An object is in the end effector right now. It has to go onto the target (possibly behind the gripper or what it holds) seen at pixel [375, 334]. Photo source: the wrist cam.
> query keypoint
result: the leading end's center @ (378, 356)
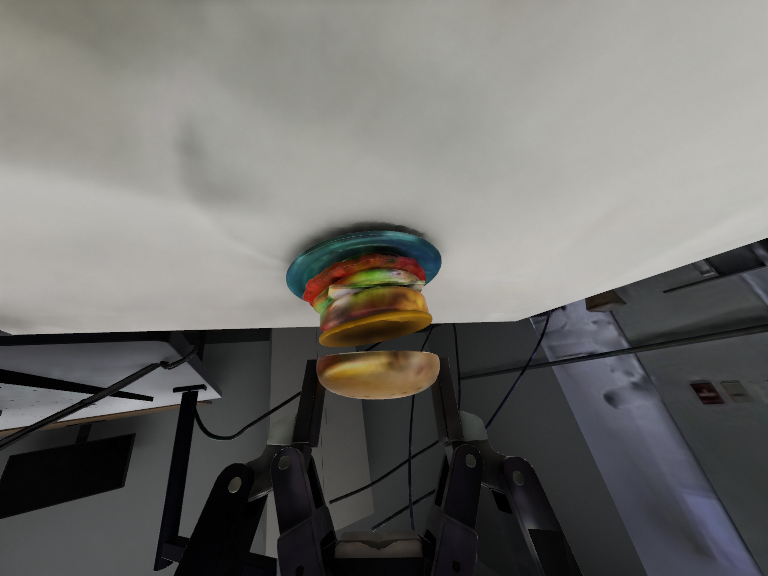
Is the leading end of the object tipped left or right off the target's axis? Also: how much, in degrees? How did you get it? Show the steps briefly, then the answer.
Leading end at (378, 356)
20 mm back along its center line: (379, 395)
If it were straight, that would be at (384, 394)
The difference has a component of 5.0 px left
At about 1.85 px/mm, that's 5.0 / 1.85 = 2.7 mm
Its back end leans asin(2.7 / 20) = 8° that way, so its leading end points right
So: 8 degrees right
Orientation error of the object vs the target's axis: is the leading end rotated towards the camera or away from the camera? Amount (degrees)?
2 degrees towards
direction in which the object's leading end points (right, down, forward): [-0.03, -0.93, 0.37]
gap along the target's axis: 13.8 mm
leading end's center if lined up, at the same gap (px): (378, 357)
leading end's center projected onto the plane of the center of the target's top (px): (375, 333)
